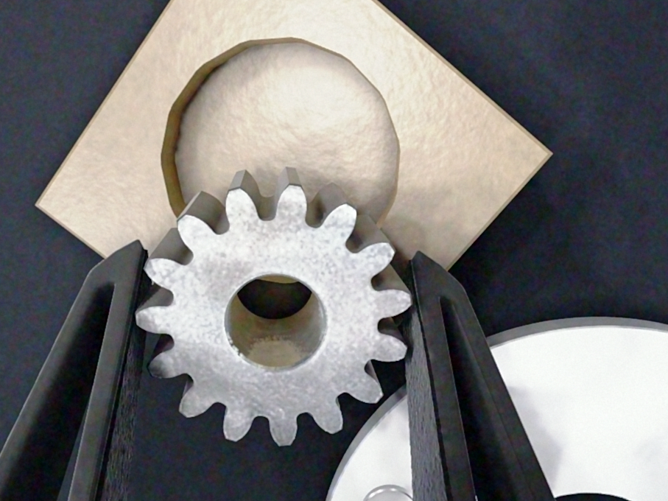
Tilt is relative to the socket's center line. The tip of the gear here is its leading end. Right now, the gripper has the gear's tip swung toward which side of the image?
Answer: Left
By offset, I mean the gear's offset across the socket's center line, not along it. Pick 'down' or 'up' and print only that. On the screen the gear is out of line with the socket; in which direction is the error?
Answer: down
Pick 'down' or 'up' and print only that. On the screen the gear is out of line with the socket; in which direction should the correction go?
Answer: up
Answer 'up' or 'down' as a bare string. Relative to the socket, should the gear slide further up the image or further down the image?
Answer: up
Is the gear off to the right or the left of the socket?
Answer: It's off to the left.
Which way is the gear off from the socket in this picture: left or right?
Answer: left
